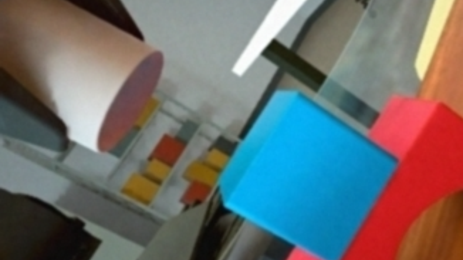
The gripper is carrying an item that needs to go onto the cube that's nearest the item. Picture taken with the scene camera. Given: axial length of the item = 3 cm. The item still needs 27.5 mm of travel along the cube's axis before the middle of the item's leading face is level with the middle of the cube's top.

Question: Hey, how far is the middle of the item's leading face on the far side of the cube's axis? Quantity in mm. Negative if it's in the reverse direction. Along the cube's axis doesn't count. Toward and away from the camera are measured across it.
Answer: 14.7
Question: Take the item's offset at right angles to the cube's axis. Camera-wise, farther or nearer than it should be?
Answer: Farther
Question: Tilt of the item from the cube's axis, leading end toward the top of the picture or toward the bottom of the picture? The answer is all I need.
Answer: Up
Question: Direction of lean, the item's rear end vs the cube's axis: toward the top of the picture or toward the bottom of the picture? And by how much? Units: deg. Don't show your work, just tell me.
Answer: 4 deg down
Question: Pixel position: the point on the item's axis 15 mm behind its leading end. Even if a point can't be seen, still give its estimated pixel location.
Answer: [73, 71]
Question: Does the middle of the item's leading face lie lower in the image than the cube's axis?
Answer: Yes
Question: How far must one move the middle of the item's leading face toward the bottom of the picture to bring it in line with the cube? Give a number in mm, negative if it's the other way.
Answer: -7.0
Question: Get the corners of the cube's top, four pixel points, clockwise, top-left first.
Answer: [276, 89], [299, 90], [223, 207], [216, 180]
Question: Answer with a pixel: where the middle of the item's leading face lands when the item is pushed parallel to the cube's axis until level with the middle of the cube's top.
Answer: [231, 159]
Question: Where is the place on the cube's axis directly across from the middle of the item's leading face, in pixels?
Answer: [145, 74]
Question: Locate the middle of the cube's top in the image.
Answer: [253, 140]
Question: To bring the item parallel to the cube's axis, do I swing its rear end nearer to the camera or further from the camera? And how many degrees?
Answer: 9 deg nearer
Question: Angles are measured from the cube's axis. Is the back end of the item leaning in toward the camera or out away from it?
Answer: away
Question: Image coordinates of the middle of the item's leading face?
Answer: [133, 102]
